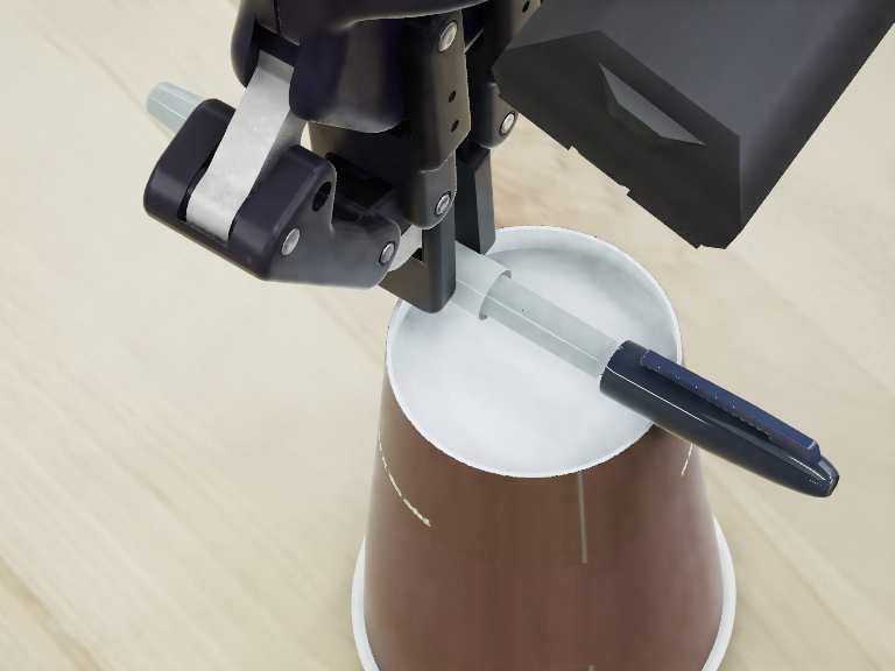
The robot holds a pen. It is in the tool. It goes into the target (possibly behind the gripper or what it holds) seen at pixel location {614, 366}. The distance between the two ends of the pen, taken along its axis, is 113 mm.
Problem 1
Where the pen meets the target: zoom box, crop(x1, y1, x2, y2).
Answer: crop(430, 250, 660, 480)
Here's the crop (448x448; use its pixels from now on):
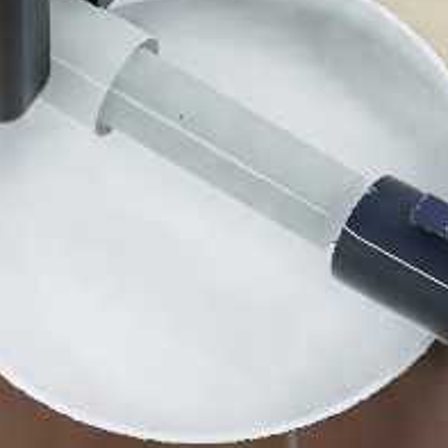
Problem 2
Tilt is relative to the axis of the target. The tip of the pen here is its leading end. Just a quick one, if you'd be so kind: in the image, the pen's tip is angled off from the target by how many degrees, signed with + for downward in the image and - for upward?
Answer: +1.6°
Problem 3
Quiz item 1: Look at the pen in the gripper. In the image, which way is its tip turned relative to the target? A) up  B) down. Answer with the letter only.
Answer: B
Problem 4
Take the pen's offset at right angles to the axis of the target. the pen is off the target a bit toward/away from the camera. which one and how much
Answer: away, 1.6 mm
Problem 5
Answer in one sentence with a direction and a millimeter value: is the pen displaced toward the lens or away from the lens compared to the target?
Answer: It is displaced 1.6 mm away from the lens.
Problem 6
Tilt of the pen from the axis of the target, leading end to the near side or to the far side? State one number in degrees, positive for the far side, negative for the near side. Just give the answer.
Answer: +3.0
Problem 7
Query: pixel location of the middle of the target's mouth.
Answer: [360, 226]
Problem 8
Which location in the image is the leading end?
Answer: [341, 213]
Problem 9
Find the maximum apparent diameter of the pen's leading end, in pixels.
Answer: 86 px
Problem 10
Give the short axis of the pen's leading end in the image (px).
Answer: 20 px
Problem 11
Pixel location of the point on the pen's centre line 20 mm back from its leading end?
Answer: [180, 118]
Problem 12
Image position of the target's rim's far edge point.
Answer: [373, 233]
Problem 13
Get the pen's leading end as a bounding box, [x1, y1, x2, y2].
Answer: [318, 175, 365, 250]
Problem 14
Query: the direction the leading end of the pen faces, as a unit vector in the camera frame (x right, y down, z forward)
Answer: [0.83, 0.49, -0.28]
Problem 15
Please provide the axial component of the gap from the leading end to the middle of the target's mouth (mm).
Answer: 3.0 mm
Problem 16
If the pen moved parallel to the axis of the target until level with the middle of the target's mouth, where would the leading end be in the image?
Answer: [366, 226]
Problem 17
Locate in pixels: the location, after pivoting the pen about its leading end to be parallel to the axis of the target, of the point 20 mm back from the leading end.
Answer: [180, 124]
